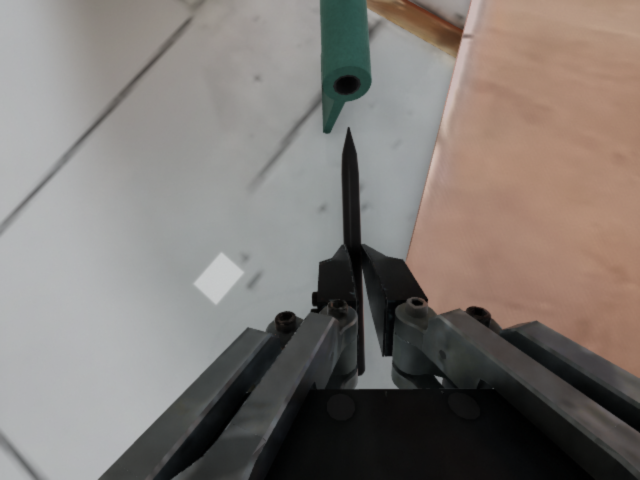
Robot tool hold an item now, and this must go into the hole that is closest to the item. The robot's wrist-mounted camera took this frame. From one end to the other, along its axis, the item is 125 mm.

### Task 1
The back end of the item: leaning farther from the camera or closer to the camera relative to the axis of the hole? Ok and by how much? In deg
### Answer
9° farther
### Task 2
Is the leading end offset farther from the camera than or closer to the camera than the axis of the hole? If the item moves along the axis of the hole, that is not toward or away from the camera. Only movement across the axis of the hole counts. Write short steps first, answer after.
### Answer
Leading end at [348, 127], hole at [346, 85]
Gap along the axis ≈ 22.6 mm
Pushed straight in, it lands at [346, 87]
Its miss has a component of 2.4 px farther from the camera
Scale that way ≈ 1.39 px/mm
Offset = 2.4 / 1.39 = 1.7 mm
=> farther
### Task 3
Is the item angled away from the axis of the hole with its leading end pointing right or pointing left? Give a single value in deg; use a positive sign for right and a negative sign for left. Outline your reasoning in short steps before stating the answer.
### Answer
Leading end at [348, 127]
50 mm back along its center line: [351, 224]
If it were straight, that would be at [353, 222]
The difference has a component of 1.8 px left
At about 2.03 px/mm, that's 1.8 / 2.03 = 0.9 mm
Its back end leans asin(0.9 / 50) = 1° that way, so its leading end points right
=> +1
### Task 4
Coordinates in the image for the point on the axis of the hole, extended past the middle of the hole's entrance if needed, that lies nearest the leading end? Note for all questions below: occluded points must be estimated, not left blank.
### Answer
[348, 125]
